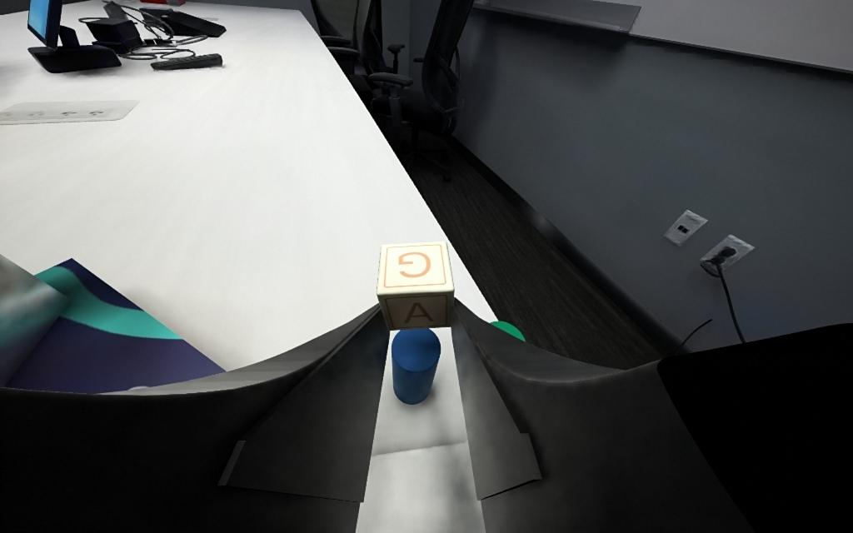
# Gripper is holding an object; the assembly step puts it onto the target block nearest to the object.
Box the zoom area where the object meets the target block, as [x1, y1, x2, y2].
[320, 240, 490, 410]
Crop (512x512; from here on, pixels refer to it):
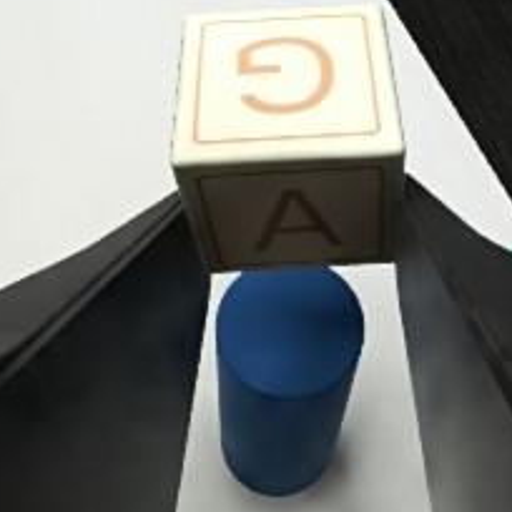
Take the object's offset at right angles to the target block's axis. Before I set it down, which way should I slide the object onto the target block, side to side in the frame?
Right
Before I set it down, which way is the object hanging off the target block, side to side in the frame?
Left
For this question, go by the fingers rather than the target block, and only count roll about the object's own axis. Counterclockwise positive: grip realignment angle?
-2°
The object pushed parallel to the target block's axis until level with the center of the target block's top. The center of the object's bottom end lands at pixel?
[289, 292]
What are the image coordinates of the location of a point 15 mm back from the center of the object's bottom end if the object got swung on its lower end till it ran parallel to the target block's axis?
[305, 137]
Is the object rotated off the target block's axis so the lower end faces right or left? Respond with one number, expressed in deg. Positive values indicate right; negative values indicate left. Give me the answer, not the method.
6
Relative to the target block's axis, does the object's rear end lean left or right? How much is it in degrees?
Left, 6 degrees
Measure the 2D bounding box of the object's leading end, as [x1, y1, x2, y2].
[203, 124, 401, 278]
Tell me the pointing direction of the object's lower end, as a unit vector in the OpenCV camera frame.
[0.02, 0.67, 0.74]
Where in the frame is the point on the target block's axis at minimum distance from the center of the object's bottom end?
[300, 227]
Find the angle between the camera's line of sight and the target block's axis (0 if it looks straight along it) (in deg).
26 degrees
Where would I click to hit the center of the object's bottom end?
[299, 195]
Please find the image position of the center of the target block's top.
[290, 321]
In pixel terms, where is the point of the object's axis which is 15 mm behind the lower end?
[295, 138]
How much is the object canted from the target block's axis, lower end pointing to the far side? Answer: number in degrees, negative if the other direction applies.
1
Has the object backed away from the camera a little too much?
Yes
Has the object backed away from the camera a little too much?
Yes
